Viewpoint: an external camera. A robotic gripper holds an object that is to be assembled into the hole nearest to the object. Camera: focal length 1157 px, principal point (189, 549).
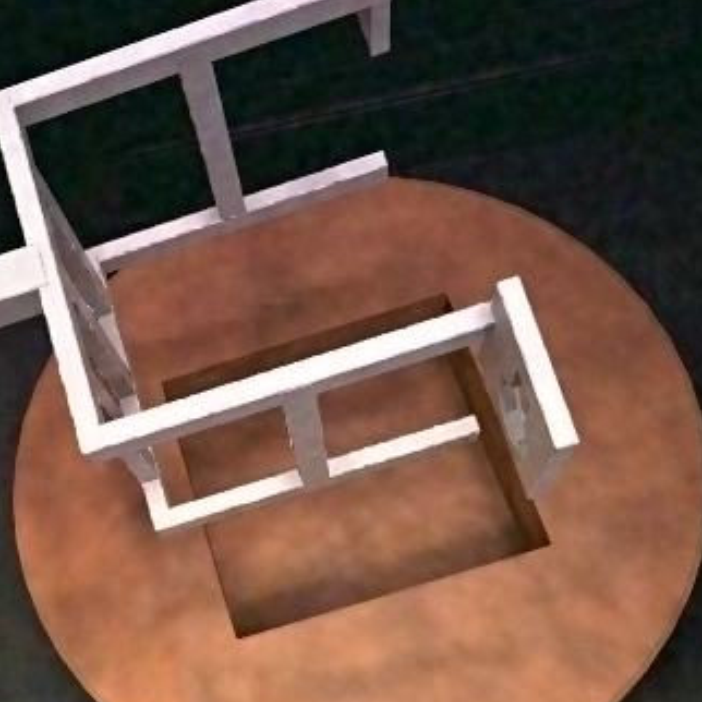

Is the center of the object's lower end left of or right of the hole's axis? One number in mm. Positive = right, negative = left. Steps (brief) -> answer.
Lower end at (273, 348), hole at (345, 459)
Gap along the axis ≈ 34.1 mm
Pushed straight in, it lands at (284, 418)
Its miss has a component of 55.5 px left
Scale that way ≈ 4.05 px/mm
Offset = 55.5 / 4.05 = 13.7 mm
Answer: -13.7
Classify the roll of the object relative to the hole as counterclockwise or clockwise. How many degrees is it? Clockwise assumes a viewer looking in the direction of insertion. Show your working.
Across its lower end, its midline runs from (121, 397) to (429, 298)
Matched to the hole, that would run from (122, 399) to (428, 296)
So it's rolled about 1° clockwise
Answer: Clockwise, 1°
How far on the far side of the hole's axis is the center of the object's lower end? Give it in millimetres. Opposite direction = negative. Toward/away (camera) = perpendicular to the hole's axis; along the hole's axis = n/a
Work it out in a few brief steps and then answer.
Lower end at (273, 348), hole at (345, 459)
Gap along the axis ≈ 34.1 mm
Pushed straight in, it lands at (284, 418)
Its miss has a component of 48.5 px away from the camera
Scale that way ≈ 3.62 px/mm
Offset = 48.5 / 3.62 = 13.4 mm
Answer: 13.4
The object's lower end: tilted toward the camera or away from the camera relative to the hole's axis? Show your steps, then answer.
Lower end at (273, 348)
50 mm back along its center line: (249, 253)
If it were straight, that would be at (250, 210)
The difference has a component of 40.3 px toward the camera
At about 4.55 px/mm, that's 40.3 / 4.55 = 8.9 mm
Its rear end leans asin(8.9 / 50) = 10° that way, so its lower end points away from the camera
Answer: Away
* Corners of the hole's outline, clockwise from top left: (160, 381), (445, 292), (552, 545), (236, 640)
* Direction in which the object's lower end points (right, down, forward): [0.16, 0.18, 0.97]
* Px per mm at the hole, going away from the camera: 3.7
